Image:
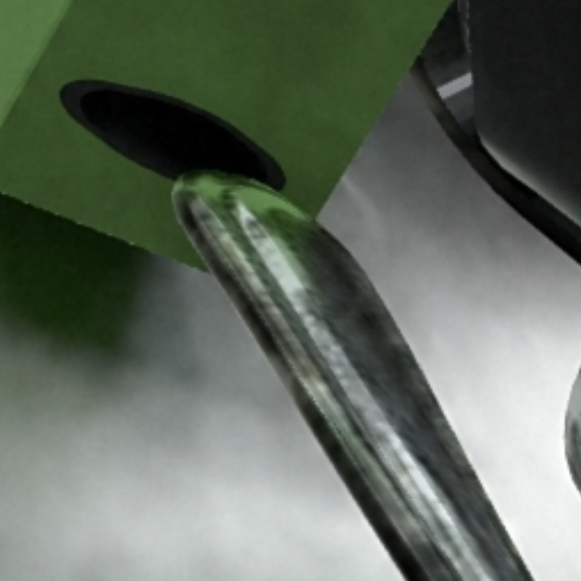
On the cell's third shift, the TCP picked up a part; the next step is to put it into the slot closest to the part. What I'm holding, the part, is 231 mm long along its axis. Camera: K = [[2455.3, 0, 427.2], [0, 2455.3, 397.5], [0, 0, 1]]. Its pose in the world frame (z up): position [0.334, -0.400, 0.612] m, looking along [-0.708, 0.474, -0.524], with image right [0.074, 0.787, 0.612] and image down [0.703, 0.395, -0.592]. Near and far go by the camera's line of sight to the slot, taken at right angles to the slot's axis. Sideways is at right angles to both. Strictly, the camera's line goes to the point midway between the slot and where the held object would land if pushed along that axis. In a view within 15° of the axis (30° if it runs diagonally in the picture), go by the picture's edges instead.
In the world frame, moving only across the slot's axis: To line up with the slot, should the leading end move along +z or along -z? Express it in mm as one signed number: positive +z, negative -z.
-3.0

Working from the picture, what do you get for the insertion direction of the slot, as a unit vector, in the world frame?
[-0.94, -0.13, -0.31]

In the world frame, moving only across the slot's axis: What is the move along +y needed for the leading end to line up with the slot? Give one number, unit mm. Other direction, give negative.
-0.2

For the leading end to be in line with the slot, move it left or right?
Left

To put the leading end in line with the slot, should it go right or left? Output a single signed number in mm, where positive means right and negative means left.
-2.9

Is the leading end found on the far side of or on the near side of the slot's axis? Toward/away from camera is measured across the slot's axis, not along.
Near side

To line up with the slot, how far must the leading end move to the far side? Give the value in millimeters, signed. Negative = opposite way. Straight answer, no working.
1.3

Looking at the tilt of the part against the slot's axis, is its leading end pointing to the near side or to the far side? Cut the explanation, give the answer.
Near side

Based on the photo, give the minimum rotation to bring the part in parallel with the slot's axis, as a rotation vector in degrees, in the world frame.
[1, -3, -1]

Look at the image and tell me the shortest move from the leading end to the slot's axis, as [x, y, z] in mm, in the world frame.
[1.0, -0.2, -3.0]

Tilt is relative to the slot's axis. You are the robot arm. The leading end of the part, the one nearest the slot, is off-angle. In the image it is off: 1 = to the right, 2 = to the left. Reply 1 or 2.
1
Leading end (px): (241, 186)
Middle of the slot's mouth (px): (176, 139)
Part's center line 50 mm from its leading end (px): (419, 495)
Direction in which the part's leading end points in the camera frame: [-0.35, -0.57, 0.74]
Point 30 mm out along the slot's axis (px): (268, 283)
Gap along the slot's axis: 15.9 mm
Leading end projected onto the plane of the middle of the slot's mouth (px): (194, 115)
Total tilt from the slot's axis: 3.2 degrees
